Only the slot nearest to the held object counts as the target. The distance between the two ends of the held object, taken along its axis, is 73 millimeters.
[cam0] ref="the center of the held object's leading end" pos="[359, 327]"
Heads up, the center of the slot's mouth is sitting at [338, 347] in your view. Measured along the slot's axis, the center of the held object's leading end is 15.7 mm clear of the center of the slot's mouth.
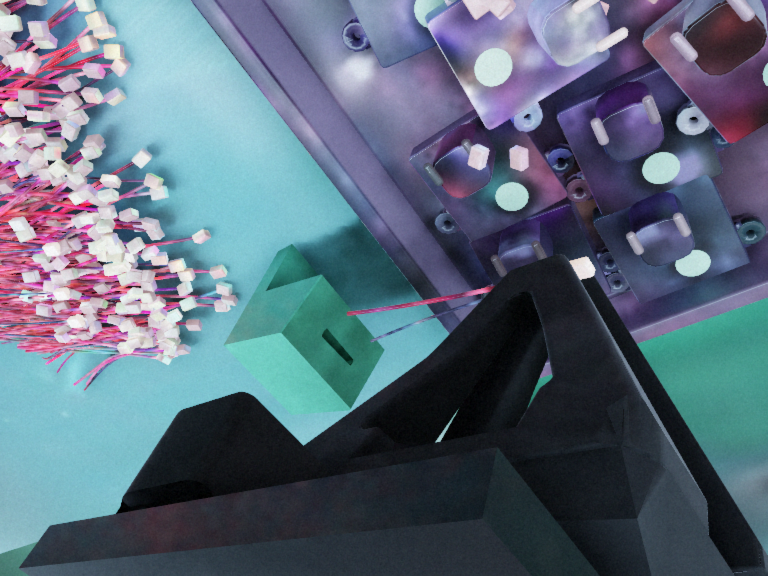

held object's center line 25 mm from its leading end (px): [425, 310]
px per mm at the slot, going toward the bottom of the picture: 3.2
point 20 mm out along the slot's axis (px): [383, 339]
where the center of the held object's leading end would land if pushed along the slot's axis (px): [324, 334]
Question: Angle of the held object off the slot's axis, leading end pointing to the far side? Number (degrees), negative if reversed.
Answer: -3
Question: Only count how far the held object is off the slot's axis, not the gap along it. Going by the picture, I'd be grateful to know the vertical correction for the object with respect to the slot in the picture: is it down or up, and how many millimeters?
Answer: Down, 4.9 mm
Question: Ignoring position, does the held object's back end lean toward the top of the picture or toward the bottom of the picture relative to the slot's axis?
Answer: up
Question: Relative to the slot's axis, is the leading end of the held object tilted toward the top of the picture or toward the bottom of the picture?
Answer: down
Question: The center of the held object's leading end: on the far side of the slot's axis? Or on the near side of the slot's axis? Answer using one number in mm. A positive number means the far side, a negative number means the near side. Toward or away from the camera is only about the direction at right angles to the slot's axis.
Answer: -4.5
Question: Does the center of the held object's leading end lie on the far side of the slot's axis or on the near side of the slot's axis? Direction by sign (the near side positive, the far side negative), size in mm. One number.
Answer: 4.5
